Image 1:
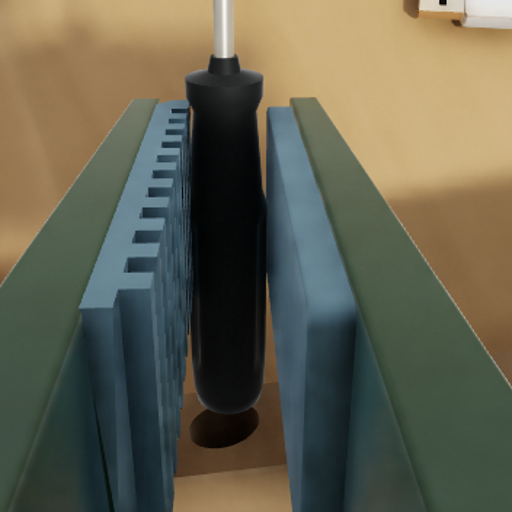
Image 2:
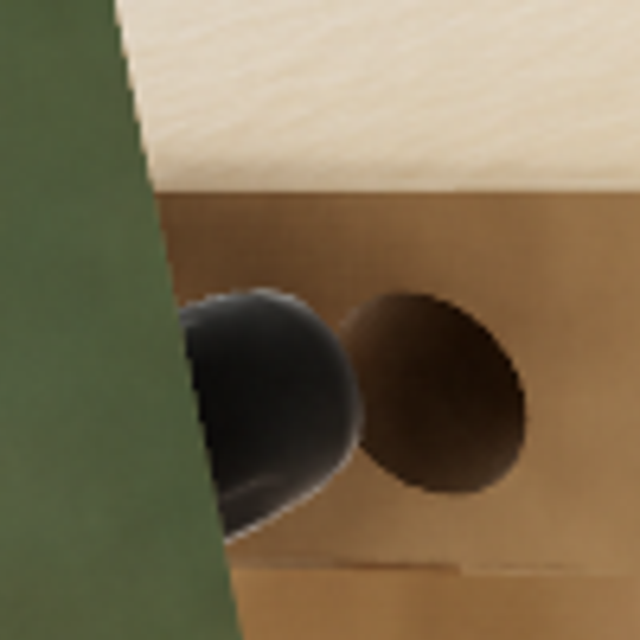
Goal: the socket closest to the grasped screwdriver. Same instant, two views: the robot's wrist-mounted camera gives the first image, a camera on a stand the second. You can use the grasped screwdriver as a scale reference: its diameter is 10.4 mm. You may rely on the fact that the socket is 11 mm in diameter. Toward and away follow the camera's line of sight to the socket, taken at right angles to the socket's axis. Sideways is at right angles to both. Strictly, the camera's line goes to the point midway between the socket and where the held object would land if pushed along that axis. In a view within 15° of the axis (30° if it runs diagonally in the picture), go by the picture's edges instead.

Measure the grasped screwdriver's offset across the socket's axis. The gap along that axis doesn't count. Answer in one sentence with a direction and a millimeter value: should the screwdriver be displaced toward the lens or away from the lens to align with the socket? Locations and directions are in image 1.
It should be displaced 4.5 mm away from the lens.

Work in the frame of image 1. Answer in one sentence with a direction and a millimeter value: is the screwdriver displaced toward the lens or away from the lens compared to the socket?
It is displaced 4.5 mm toward the lens.

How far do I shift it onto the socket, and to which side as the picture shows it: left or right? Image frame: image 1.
1.6 mm to the left

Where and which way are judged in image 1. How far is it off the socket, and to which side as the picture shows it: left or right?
1.6 mm to the right

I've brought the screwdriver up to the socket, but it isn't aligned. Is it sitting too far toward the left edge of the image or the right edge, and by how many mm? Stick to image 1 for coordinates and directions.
The right edge, 1.6 mm

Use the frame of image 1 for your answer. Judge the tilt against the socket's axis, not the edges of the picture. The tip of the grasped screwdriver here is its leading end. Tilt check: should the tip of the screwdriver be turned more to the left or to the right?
right

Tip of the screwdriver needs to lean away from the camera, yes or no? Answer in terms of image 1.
No

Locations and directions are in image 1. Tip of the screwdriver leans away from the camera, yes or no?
Yes
